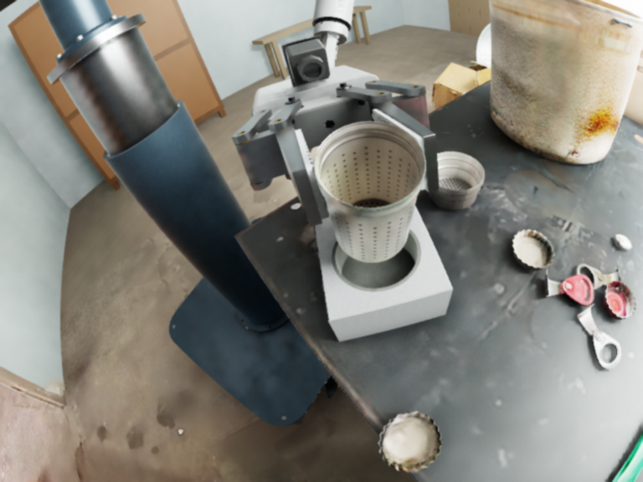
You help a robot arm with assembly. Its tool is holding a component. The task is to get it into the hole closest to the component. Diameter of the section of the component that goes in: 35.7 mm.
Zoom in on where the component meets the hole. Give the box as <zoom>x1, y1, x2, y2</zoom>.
<zoom>260, 80, 510, 330</zoom>
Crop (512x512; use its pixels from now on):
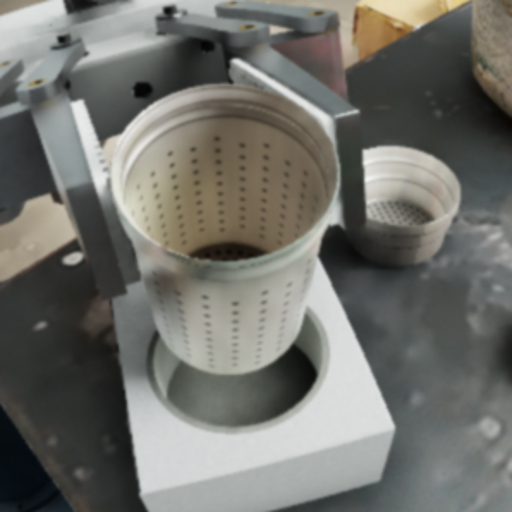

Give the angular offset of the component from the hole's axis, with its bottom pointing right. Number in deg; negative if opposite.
-3

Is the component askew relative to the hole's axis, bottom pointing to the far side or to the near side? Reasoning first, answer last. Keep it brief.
Bottom at x=228, y=306
50 mm back along its center line: x=224, y=176
If it were straight, that would be at x=197, y=129
The difference has a component of 42.7 px to the near side
At about 3.26 px/mm, that's 42.7 / 3.26 = 13.1 mm
Its tail end leans asin(13.1 / 50) = 15° that way, so its bottom points to the far side
=> far side

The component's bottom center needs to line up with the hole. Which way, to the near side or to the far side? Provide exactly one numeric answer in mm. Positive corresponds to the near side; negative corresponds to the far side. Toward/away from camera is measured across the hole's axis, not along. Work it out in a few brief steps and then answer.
Bottom at x=228, y=306, hole at x=237, y=352
Gap along the axis ≈ 8.3 mm
Pushed straight in, it lands at x=232, y=327
Its miss has a component of 24.9 px to the far side
Scale that way ≈ 3.25 px/mm
Offset = 24.9 / 3.25 = 7.7 mm
=> 7.7

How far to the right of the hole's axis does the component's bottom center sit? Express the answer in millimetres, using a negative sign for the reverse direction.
-0.4

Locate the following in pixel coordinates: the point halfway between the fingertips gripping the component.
x=226, y=200

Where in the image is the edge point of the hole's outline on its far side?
x=227, y=289

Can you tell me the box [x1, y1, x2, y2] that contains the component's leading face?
[155, 243, 302, 376]

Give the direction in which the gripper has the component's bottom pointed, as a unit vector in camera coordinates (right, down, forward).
[0.16, 0.40, 0.90]
